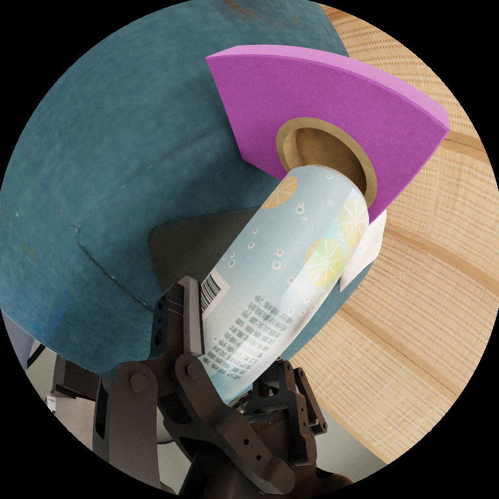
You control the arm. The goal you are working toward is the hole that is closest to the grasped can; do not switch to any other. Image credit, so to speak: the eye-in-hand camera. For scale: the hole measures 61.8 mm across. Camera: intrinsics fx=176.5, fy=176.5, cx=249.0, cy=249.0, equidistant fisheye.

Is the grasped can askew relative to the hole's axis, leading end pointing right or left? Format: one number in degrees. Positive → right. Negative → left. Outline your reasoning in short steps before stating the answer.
Leading end at (330, 195)
50 mm back along its center line: (282, 263)
If it were straight, that would be at (277, 259)
The difference has a component of 7.0 px right
At about 1.9 px/mm, that's 7.0 / 1.9 = 3.7 mm
Its tail end leans asin(3.7 / 50) = 4° that way, so its leading end points left
Answer: -4
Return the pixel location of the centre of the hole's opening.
(321, 170)
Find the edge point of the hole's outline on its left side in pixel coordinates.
(284, 142)
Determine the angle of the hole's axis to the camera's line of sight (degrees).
51°
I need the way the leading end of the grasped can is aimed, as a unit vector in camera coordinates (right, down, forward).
[0.62, -0.79, 0.06]
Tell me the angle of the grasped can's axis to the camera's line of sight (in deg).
57°
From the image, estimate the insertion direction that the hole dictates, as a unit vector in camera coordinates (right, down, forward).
[0.67, -0.74, 0.07]
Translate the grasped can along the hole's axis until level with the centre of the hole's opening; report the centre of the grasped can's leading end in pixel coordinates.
(339, 184)
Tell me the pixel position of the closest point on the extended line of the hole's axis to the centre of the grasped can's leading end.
(312, 181)
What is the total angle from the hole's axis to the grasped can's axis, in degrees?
4°
